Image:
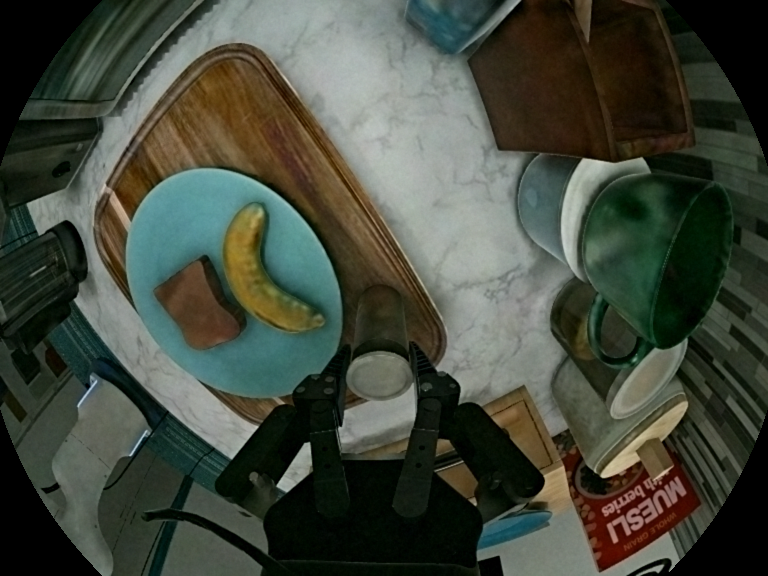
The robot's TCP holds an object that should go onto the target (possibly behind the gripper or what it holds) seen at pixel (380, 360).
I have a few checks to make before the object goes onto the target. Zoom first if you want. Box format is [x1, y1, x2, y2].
[320, 330, 420, 430]
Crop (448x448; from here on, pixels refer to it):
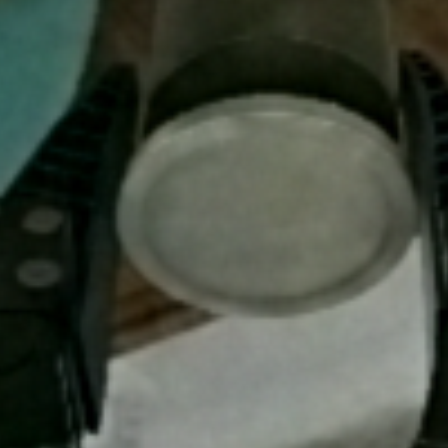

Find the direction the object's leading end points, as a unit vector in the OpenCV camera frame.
[-0.01, -0.47, 0.88]

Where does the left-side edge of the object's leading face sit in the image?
(119, 199)

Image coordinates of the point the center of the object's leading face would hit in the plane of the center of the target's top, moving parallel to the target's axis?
(268, 141)

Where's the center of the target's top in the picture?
(271, 138)

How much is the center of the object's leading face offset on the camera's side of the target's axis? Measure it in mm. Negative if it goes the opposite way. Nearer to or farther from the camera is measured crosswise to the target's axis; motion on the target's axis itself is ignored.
-0.5

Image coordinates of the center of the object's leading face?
(267, 202)

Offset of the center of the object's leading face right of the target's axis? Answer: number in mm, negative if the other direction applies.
-0.5

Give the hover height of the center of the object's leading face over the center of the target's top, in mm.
13.3

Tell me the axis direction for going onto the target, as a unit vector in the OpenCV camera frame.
[-0.01, -0.44, 0.90]

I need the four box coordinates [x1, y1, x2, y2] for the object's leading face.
[120, 92, 414, 294]

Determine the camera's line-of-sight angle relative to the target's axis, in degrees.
41

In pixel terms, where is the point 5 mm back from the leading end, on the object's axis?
(267, 227)
